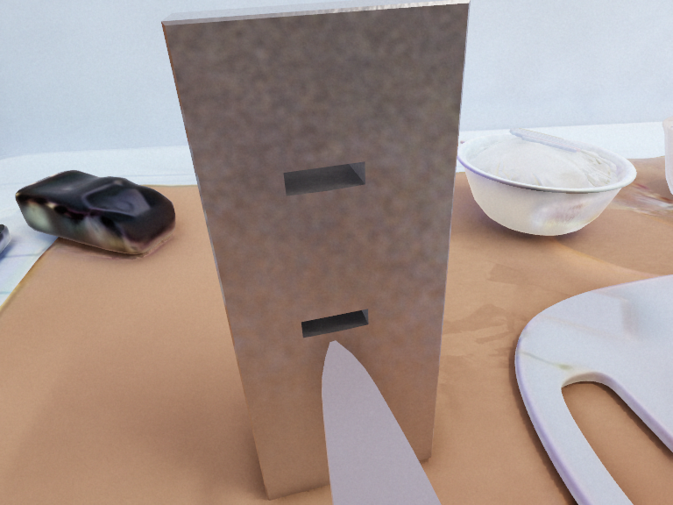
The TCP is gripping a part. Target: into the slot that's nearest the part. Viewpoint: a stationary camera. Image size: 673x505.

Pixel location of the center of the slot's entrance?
(335, 323)

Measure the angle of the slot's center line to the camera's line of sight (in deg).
41

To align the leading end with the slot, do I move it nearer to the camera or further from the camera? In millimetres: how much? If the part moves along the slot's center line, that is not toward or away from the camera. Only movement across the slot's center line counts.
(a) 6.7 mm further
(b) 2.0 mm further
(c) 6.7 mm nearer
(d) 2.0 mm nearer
a

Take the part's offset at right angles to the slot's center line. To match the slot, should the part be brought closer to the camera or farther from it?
Farther

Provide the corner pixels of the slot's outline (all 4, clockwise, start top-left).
(301, 322), (368, 308), (368, 325), (303, 338)

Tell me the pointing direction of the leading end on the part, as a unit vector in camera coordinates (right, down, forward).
[-0.24, -0.54, 0.81]

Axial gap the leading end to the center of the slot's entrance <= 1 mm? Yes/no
no

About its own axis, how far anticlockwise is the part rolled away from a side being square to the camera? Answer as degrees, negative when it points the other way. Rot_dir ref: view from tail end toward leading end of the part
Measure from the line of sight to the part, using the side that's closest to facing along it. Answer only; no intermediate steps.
-22

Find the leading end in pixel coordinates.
(333, 342)

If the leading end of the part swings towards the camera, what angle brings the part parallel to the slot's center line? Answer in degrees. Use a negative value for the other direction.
-3

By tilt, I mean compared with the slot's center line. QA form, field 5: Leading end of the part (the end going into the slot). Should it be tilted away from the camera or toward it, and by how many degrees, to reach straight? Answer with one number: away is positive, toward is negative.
3°

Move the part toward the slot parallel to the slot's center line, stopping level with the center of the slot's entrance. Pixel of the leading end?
(321, 308)

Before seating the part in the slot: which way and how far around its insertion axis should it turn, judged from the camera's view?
counterclockwise 11°

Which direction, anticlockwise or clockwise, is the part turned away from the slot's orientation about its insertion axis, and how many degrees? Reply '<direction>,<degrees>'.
clockwise,11

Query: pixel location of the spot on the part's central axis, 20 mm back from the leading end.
(355, 410)

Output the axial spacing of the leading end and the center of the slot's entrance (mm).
13.6

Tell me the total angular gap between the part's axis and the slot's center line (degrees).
3
